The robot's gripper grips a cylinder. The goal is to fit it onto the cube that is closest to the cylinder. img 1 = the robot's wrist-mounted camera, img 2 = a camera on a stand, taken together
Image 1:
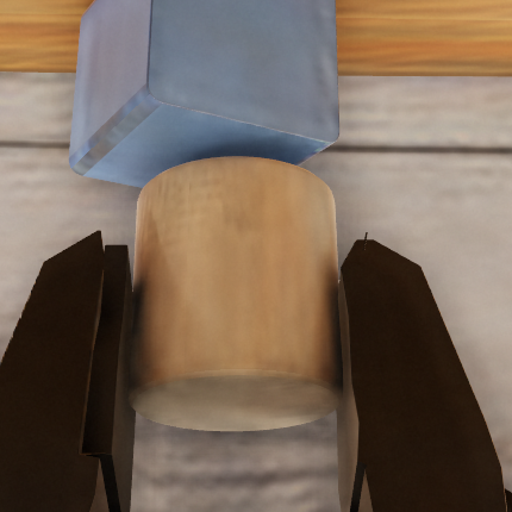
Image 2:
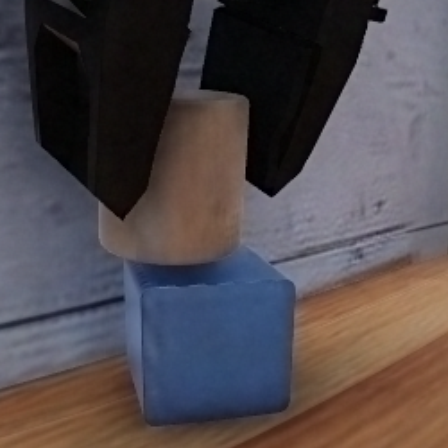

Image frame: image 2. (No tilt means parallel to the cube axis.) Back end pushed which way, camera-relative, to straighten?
Away from the camera.

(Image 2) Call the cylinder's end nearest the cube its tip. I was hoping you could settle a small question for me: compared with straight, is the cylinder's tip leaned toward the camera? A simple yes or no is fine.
No

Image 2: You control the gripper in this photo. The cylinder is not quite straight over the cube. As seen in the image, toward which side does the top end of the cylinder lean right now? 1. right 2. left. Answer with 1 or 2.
1

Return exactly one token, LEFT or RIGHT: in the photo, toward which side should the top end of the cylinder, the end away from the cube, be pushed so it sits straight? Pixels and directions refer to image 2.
LEFT

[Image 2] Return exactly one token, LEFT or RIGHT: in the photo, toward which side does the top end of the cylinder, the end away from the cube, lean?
RIGHT

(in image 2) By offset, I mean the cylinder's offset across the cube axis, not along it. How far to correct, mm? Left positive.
-7 mm

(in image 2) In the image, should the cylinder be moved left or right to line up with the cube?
Right

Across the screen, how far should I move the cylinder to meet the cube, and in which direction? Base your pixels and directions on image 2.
7 mm to the right
